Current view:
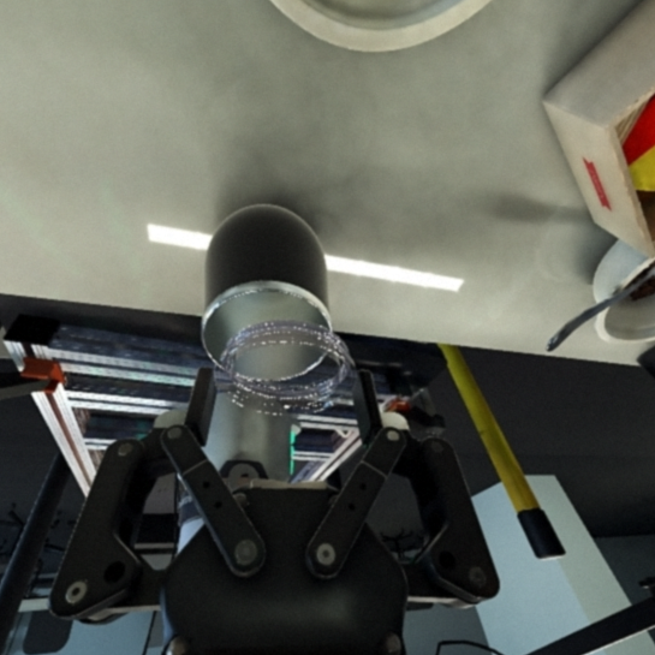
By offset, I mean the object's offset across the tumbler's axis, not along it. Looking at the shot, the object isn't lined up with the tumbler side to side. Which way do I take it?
Left
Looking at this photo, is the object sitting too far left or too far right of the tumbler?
It's sitting too far right.
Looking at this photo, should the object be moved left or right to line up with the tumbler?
It should be moved left.
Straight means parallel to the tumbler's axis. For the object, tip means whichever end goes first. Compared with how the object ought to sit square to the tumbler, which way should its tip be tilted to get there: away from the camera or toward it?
Away from the camera
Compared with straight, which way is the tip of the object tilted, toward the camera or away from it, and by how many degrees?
Toward the camera, 5°
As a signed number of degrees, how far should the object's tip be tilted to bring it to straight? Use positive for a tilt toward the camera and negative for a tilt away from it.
-5°
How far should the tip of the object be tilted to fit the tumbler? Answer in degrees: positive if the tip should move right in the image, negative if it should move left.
-4°
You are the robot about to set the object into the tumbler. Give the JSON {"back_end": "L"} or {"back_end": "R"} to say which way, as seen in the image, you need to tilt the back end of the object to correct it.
{"back_end": "R"}
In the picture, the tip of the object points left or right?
right
